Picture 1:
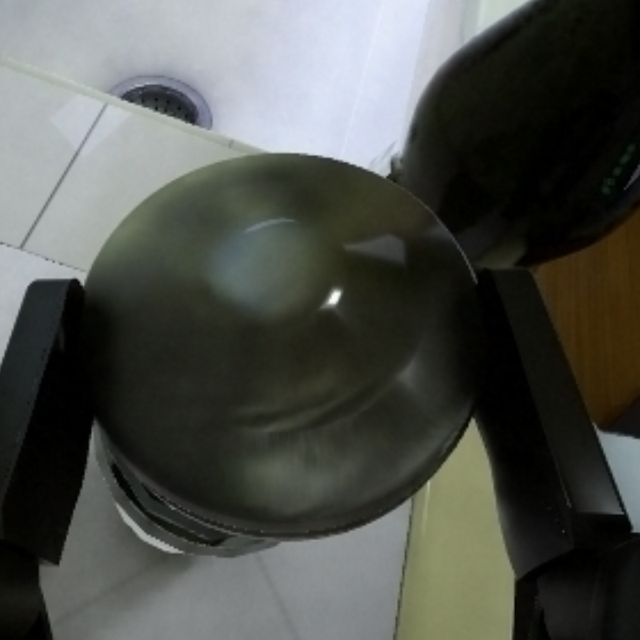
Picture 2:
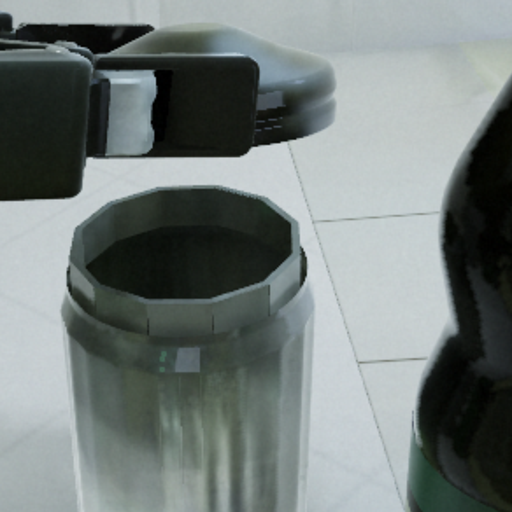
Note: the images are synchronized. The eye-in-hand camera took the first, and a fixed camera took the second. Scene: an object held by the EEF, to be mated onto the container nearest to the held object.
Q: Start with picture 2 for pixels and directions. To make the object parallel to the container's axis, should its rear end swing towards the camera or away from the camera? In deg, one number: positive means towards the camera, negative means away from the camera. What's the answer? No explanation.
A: 15
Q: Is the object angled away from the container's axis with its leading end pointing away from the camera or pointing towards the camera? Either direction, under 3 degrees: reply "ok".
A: Towards
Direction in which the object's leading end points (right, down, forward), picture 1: [0.05, 0.54, 0.84]
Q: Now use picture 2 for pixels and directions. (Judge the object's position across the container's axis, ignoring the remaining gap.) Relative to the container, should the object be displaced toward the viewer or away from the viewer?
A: Away from the viewer
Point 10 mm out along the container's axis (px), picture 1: [243, 384]
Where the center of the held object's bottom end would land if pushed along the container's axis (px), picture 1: [246, 385]
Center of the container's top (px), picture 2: [183, 239]
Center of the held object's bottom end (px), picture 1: [279, 334]
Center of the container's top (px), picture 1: [236, 395]
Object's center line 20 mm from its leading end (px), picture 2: [193, 39]
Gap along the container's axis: 0.035 m
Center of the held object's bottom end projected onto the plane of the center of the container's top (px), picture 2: [196, 241]
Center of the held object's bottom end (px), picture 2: [193, 121]
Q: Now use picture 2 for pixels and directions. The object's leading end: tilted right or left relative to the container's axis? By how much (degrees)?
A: Left, 1 degree
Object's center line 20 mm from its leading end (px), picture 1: [277, 275]
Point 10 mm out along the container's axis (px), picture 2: [182, 206]
